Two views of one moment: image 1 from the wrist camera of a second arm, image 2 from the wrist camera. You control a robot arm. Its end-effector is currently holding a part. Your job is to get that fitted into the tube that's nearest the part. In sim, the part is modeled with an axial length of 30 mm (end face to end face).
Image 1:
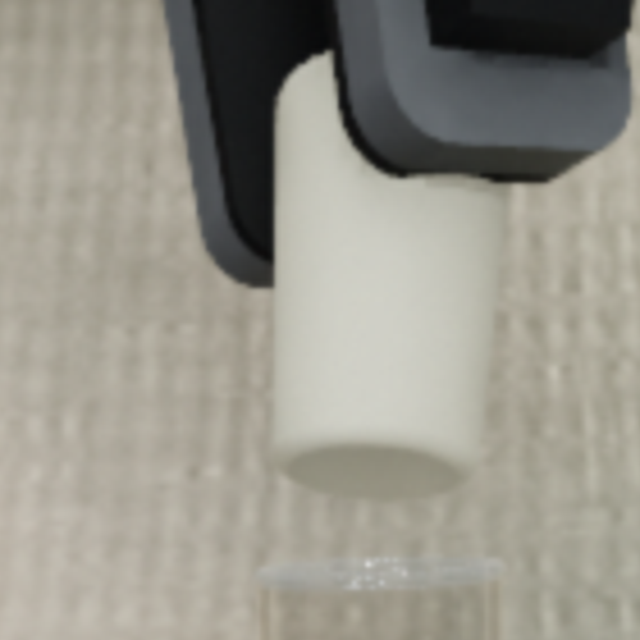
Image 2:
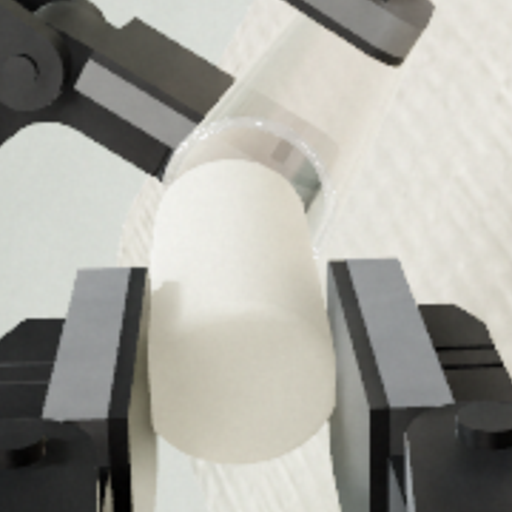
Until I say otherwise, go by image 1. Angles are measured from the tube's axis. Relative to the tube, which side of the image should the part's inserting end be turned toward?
Right

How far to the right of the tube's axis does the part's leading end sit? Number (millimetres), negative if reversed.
-0.3

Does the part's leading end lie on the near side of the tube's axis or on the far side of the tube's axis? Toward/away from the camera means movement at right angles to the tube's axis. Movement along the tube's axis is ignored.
near side

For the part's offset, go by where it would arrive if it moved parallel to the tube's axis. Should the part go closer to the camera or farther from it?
Farther

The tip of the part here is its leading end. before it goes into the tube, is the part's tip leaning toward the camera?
yes

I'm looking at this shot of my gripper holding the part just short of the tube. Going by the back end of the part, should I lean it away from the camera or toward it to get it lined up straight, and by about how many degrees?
Toward the camera, 19°
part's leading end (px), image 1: (373, 474)
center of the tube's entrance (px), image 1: (378, 564)
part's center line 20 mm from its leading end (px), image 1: (389, 226)
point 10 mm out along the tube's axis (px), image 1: (375, 435)
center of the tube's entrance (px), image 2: (247, 204)
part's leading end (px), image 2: (230, 219)
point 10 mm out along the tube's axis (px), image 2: (229, 233)
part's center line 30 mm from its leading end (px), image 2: (238, 392)
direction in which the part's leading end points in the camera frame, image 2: [-0.04, -0.53, 0.84]
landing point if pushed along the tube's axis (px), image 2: (243, 199)
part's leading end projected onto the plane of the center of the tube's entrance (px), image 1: (375, 565)
